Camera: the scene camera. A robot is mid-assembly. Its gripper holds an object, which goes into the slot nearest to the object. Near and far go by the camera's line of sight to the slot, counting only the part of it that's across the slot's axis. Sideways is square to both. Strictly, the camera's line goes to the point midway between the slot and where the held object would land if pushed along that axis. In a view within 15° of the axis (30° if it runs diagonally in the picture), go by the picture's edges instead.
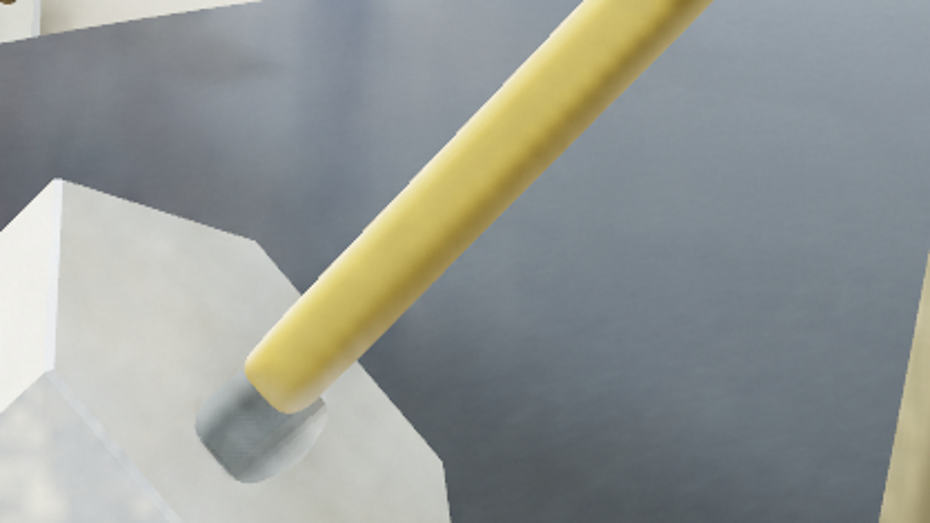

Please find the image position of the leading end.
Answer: x=286, y=373
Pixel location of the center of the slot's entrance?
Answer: x=265, y=419
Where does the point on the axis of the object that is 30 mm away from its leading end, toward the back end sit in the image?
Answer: x=571, y=99
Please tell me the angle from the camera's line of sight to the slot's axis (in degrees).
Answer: 65 degrees
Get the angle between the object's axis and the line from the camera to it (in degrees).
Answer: 64 degrees
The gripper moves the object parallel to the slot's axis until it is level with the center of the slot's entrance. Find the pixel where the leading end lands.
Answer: x=248, y=405
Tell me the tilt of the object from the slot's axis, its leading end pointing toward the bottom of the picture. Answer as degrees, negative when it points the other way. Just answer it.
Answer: 3
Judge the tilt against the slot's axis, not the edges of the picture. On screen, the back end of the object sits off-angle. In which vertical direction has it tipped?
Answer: Up
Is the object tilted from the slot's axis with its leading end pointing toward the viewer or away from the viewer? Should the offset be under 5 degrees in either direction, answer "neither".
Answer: neither
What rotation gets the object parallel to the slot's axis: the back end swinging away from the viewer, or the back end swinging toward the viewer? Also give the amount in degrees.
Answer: away, 1 degree
